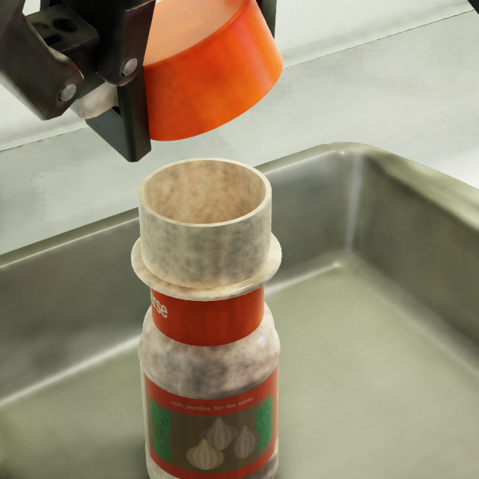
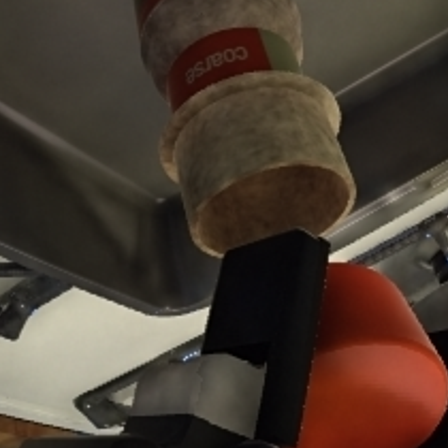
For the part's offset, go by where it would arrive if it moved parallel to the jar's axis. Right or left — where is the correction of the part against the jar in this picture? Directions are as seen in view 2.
Right
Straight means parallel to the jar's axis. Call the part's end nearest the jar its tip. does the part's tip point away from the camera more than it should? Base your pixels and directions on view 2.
yes
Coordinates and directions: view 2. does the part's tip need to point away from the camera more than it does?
no
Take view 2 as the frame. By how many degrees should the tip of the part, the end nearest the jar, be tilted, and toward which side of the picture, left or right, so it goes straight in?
4° to the right
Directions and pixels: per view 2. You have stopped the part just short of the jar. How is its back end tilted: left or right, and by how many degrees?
Right, 4°
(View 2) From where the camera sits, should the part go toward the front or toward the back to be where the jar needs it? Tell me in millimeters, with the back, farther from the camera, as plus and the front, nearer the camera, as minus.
-2.2 mm
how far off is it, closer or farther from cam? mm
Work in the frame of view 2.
farther, 2.2 mm
